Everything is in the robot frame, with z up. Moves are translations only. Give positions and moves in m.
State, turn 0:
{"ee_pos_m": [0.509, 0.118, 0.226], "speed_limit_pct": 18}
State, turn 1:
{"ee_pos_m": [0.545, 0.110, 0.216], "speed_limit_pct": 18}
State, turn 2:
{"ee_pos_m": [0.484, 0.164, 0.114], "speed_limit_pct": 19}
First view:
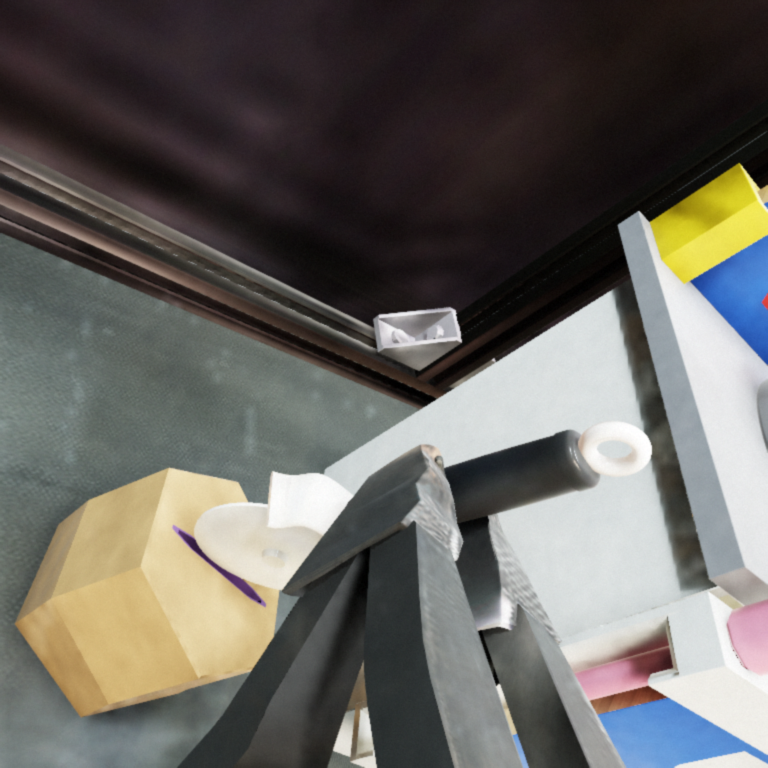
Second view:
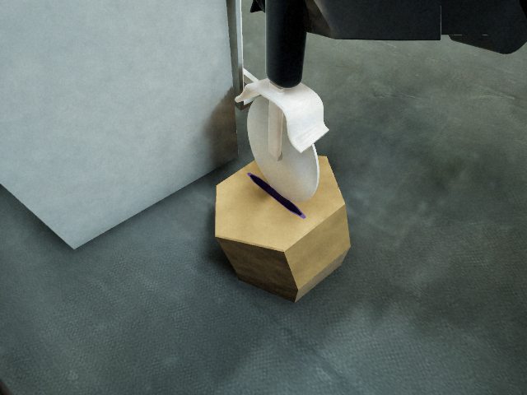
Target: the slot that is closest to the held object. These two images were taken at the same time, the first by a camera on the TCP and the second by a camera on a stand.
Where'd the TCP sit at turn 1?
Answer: [0.545, 0.110, 0.216]
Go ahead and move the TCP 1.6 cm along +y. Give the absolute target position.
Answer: [0.484, 0.180, 0.114]
